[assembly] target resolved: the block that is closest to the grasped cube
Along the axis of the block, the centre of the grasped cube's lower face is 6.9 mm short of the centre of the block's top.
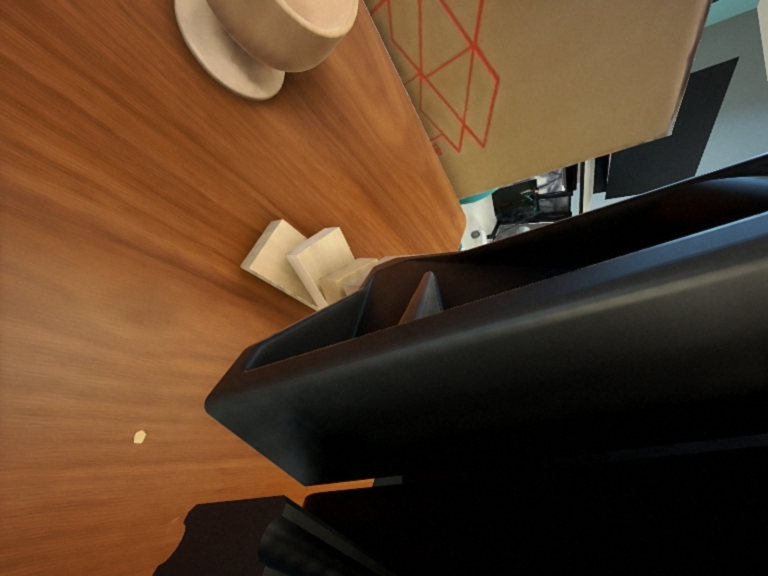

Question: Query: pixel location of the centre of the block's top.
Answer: (366, 294)
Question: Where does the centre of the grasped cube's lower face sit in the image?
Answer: (376, 296)
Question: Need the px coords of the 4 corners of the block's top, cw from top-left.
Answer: (335, 281), (378, 257), (390, 304), (353, 333)
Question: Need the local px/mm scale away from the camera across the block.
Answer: 1.4
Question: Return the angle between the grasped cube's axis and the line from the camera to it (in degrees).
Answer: 39°
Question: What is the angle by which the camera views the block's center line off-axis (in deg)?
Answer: 44°
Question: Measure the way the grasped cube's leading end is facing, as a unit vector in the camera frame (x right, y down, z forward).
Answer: [-0.64, -0.08, 0.76]
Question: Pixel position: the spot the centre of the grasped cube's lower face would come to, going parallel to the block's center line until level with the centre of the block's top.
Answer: (366, 294)
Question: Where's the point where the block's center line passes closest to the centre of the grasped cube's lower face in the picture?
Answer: (375, 296)
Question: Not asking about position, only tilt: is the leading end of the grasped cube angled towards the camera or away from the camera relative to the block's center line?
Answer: Away
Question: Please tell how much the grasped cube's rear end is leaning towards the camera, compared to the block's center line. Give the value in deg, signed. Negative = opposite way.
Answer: 7
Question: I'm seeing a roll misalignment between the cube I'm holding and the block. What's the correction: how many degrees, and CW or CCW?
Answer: 5° CW
